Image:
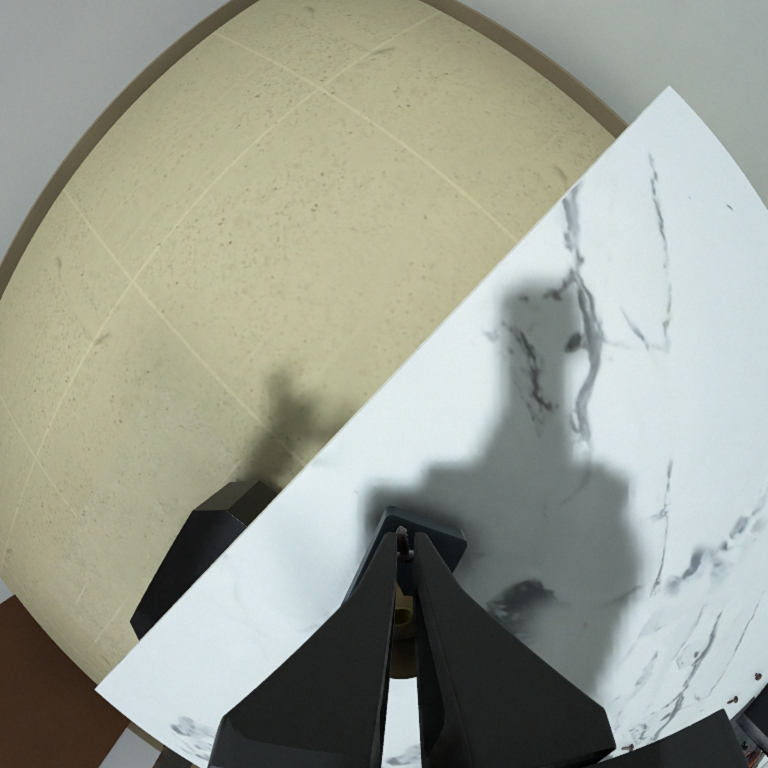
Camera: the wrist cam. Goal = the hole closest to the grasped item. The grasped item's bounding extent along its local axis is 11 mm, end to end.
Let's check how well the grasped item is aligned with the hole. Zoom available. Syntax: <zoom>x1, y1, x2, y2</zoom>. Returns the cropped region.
<zoom>310, 480, 470, 640</zoom>
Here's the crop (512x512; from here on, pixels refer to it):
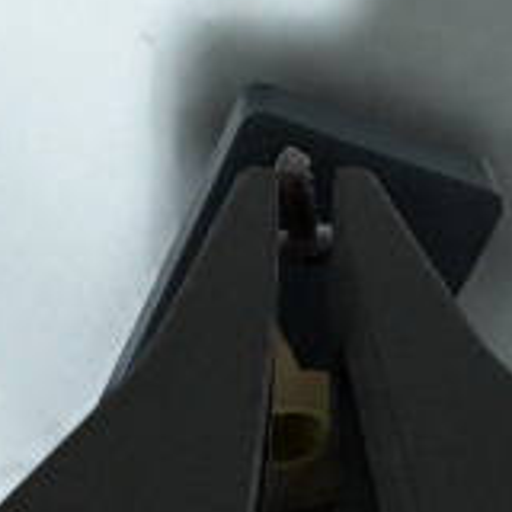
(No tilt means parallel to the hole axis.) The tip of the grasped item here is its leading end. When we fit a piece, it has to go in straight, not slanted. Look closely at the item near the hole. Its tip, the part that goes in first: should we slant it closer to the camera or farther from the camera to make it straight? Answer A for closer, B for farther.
B
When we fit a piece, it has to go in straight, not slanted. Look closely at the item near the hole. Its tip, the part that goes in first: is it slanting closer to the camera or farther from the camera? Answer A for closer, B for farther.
A
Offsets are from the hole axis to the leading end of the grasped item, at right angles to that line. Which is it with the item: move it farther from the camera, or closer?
Move it closer to the camera, 4 mm.
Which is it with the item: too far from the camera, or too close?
Too far from the camera, 4 mm.
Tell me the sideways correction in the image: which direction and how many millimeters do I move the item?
Left, 4 mm
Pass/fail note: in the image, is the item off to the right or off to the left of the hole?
Off to the right
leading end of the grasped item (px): (306,260)
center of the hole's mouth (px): (283,436)
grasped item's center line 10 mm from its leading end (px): (292,161)
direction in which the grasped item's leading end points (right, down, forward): [0.14, 0.99, -0.04]
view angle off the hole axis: 52°
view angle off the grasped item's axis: 65°
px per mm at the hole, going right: 10.7
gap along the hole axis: 17 mm
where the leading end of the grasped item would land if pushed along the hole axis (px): (325,404)
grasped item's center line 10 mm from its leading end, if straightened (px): (294,165)
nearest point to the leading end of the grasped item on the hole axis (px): (260,289)
